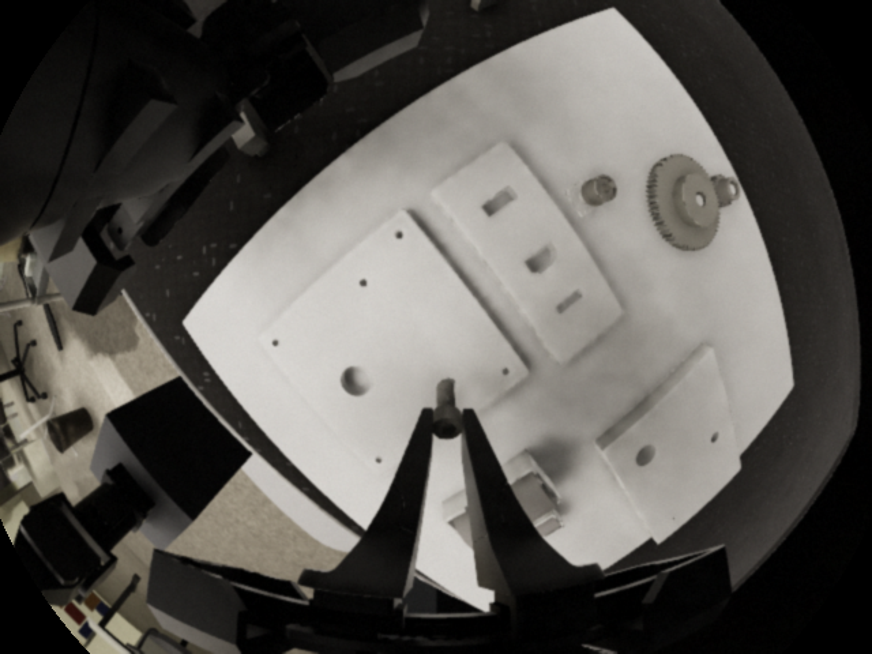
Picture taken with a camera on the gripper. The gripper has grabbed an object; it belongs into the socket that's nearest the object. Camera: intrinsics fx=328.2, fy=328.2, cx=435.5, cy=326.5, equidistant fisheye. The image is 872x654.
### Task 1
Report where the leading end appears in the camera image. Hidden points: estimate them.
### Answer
(445, 386)

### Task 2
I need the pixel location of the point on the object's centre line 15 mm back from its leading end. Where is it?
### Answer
(446, 407)

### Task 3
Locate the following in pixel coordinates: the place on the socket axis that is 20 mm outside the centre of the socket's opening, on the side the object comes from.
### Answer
(449, 400)

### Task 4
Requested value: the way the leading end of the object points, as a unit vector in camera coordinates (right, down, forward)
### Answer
[-0.01, -0.45, 0.89]

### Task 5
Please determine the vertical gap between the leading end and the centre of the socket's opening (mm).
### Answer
20.1

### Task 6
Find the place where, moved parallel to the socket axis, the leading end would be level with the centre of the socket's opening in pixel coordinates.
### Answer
(444, 373)

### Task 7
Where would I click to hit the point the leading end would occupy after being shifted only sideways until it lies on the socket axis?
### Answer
(449, 400)

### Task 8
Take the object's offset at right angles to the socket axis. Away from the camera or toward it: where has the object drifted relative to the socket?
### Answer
Toward it

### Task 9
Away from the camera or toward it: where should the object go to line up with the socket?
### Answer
Away from it

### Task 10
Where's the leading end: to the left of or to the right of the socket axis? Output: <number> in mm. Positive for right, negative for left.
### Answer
-1.5

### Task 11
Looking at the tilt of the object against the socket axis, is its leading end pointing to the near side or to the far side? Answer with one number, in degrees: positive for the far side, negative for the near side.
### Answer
-16

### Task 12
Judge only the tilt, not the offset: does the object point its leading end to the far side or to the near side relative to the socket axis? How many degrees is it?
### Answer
16 degrees to the near side
